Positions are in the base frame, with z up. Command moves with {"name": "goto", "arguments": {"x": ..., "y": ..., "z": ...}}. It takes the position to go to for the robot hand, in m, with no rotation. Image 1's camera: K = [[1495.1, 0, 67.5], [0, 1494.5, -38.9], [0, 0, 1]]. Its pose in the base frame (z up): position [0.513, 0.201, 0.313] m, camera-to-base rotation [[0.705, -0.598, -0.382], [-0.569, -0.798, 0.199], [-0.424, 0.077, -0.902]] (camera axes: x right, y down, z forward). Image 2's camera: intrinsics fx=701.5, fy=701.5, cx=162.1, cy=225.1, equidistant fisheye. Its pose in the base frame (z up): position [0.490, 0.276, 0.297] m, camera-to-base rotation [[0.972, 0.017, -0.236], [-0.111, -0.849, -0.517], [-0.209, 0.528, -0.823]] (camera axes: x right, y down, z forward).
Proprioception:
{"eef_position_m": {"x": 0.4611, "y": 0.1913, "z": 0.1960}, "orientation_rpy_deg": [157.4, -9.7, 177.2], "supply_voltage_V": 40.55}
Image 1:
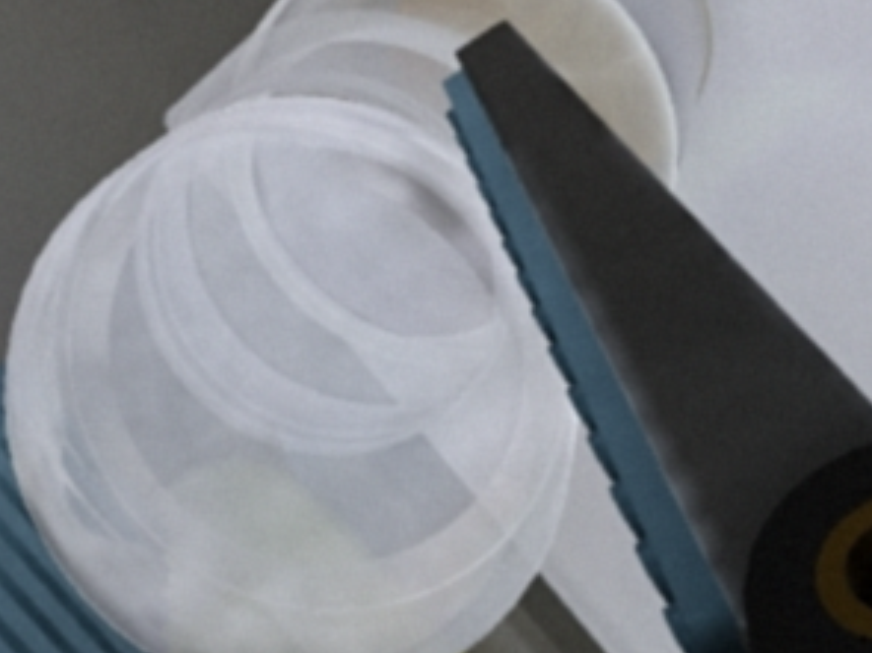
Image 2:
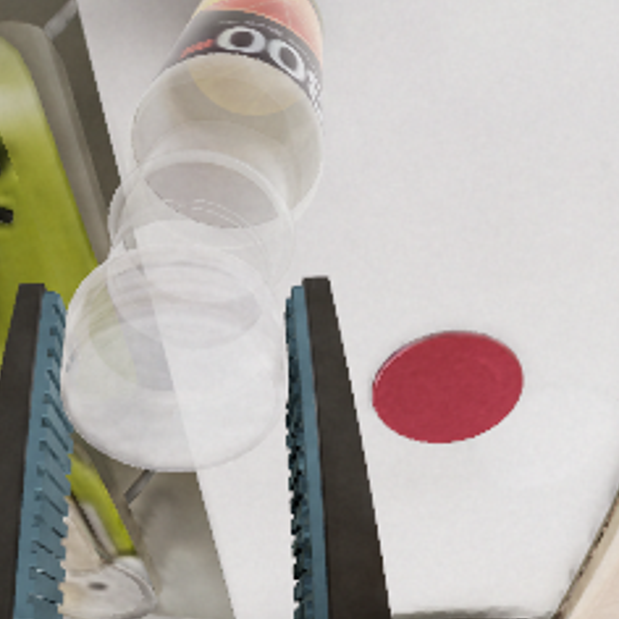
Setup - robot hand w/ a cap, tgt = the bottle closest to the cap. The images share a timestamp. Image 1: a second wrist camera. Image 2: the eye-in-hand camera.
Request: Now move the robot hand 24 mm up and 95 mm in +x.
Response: {"name": "goto", "arguments": {"x": 0.5561, "y": 0.1913, "z": 0.2200}}
